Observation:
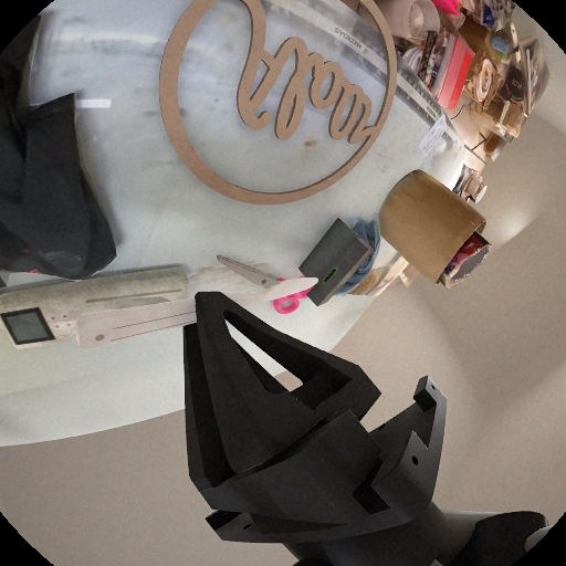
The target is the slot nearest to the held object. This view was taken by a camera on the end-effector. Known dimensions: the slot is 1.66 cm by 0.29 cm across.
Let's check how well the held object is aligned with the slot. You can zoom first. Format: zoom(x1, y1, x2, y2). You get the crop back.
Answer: zoom(260, 220, 380, 340)
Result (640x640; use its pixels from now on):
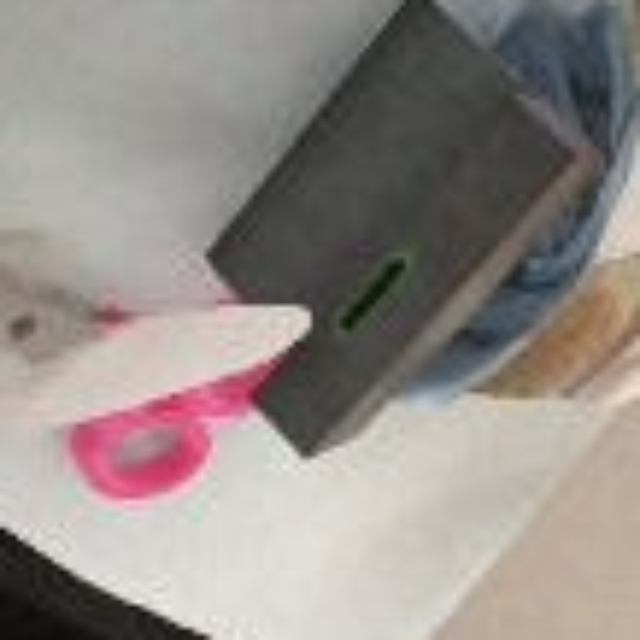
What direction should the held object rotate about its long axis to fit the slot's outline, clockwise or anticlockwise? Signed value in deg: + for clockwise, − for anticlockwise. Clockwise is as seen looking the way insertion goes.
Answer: 1
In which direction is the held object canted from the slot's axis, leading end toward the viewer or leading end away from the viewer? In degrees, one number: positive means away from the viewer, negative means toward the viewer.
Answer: 0
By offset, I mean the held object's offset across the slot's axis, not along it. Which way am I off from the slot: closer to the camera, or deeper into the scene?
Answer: Deeper into the scene.
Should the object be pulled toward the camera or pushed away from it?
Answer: pulled
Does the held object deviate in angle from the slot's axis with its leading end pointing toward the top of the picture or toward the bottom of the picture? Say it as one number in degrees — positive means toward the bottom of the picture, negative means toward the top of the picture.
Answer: 1
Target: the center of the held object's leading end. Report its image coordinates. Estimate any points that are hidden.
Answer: (302, 330)
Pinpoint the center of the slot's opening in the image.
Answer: (372, 295)
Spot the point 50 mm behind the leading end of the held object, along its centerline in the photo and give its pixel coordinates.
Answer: (157, 361)
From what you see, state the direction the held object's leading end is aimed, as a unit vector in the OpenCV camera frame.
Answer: [0.52, -0.09, 0.85]
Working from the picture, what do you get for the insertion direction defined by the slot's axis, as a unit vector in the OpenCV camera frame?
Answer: [0.52, -0.10, 0.85]
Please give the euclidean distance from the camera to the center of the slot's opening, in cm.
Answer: 23.4 cm
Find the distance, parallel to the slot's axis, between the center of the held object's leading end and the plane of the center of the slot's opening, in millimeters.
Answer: Can't tell exactly at this size: about 0 to 16 mm. A closer look would help.
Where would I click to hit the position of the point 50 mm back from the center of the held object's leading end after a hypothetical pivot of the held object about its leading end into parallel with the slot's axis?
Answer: (157, 365)
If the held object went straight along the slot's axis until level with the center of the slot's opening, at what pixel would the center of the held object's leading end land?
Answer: (325, 325)
